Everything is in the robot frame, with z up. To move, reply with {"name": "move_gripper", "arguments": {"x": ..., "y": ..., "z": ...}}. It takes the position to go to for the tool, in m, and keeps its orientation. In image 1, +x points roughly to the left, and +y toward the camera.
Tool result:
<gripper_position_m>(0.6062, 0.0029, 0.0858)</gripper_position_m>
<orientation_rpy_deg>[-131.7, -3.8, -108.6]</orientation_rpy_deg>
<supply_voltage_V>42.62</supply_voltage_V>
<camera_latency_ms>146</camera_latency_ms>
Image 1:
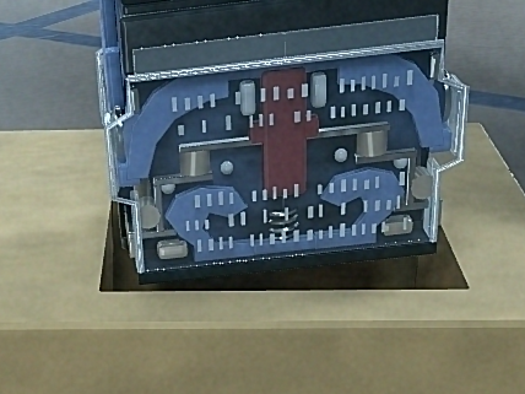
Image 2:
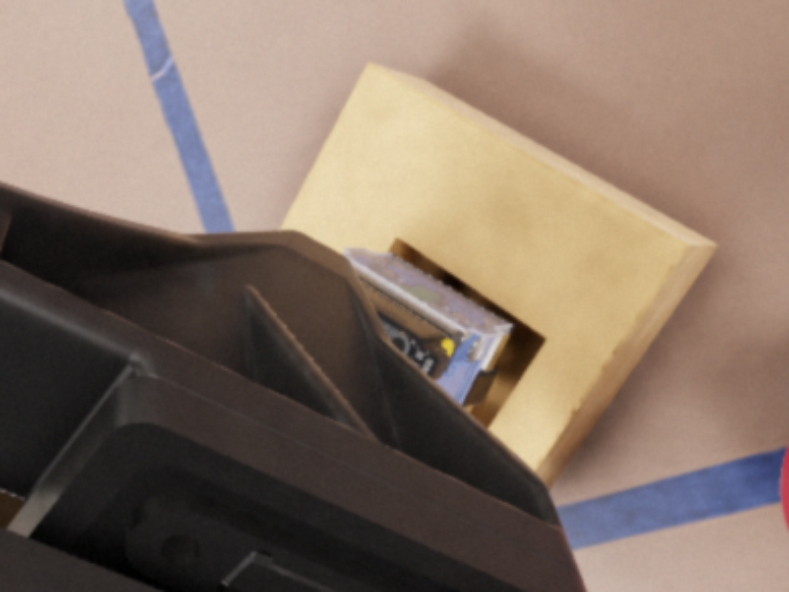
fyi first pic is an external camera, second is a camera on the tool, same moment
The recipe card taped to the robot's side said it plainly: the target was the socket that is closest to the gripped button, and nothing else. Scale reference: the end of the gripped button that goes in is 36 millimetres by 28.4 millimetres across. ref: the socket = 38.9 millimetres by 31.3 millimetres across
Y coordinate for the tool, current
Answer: 0.0029
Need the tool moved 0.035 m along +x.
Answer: {"name": "move_gripper", "arguments": {"x": 0.6412, "y": 0.0029, "z": 0.0858}}
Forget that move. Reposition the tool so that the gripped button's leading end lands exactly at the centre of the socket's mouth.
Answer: {"name": "move_gripper", "arguments": {"x": 0.6055, "y": 0.0029, "z": 0.0838}}
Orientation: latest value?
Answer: [-131.7, -3.8, -108.6]
